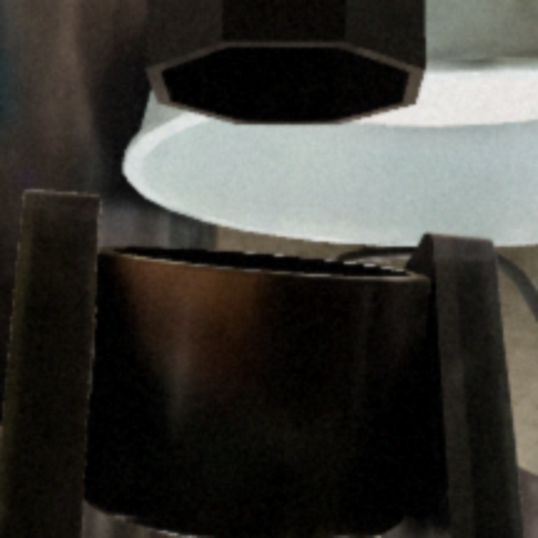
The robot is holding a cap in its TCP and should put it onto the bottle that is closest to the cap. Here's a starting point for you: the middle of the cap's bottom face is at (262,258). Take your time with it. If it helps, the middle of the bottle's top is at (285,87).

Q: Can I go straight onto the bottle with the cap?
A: No. Tilt the cap's back end 5° to the right and 14° toward the viewer, pivoting on its leading end. Move the cap 2.1 mm to the right and 5.7 mm toward the viewer. Then guide it straight on.
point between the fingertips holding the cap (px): (246,256)
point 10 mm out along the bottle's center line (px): (284,187)
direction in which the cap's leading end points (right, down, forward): [0.10, -0.99, -0.05]
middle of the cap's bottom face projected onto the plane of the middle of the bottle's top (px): (264,104)
